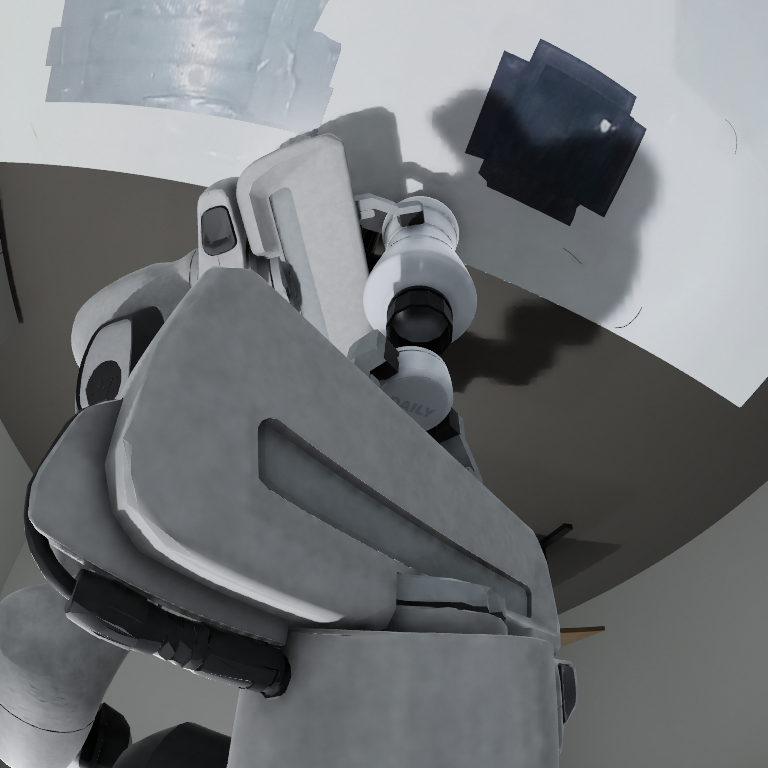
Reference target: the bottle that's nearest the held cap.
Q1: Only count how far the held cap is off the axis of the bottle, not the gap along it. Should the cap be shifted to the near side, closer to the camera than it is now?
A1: Yes

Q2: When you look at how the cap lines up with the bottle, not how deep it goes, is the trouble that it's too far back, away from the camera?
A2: Yes

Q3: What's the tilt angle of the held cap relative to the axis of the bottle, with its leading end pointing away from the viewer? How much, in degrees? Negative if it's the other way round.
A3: +4

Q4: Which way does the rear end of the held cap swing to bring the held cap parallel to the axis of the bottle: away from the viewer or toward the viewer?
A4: away

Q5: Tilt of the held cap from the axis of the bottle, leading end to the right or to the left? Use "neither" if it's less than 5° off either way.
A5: left

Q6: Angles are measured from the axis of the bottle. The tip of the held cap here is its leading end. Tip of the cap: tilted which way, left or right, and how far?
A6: 8° to the left

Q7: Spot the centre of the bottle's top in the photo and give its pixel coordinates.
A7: (419, 333)

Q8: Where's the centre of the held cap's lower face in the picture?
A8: (407, 381)

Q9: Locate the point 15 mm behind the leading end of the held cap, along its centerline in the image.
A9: (411, 400)

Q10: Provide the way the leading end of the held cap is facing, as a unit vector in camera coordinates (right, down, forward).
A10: [-0.06, -0.59, 0.80]

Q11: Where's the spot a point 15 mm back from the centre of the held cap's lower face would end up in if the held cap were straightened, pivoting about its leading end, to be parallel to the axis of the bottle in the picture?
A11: (406, 402)

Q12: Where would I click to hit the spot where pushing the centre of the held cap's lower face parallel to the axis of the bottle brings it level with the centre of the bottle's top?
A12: (409, 355)
